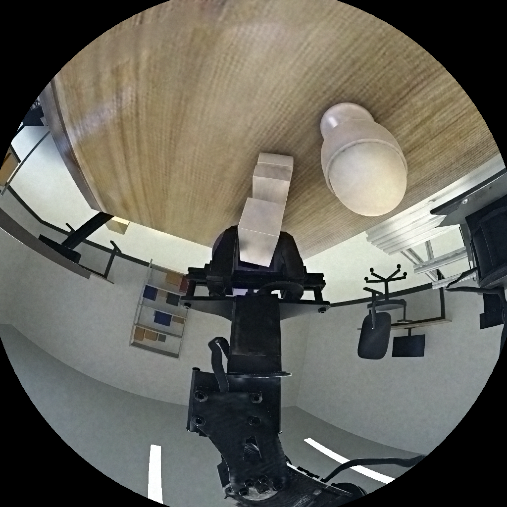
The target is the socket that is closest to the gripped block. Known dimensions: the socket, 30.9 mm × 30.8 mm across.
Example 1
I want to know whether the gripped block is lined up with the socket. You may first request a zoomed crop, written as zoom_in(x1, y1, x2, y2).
zoom_in(210, 200, 310, 300)
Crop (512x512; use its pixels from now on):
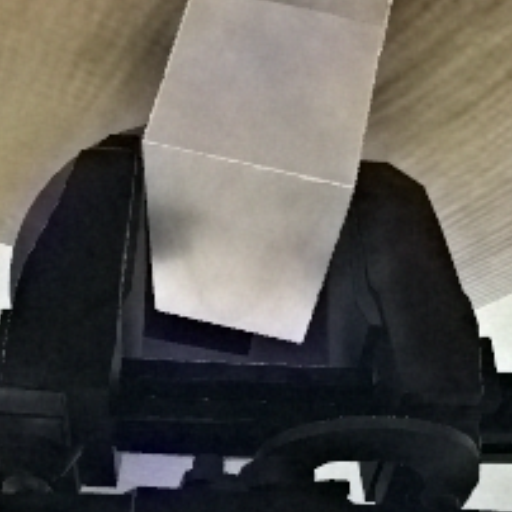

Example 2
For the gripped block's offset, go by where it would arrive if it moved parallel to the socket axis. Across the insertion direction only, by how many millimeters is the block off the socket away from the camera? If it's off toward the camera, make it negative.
+1.6 mm

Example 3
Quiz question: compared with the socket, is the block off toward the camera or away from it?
Away from it

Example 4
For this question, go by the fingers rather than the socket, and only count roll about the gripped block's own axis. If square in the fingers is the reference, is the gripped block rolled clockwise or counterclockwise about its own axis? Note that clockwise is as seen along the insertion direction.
Clockwise

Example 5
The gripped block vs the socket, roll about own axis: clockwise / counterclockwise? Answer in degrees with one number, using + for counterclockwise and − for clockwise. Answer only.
-2
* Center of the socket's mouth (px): (186, 270)
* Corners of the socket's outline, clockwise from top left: (128, 190), (274, 217), (248, 356), (93, 327)
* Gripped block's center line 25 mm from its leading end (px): (252, 201)
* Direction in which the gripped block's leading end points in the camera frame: [-0.03, 0.40, 0.92]
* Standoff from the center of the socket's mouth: 0.0029 m
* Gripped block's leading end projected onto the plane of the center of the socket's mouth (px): (243, 266)
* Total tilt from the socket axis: 0 degrees
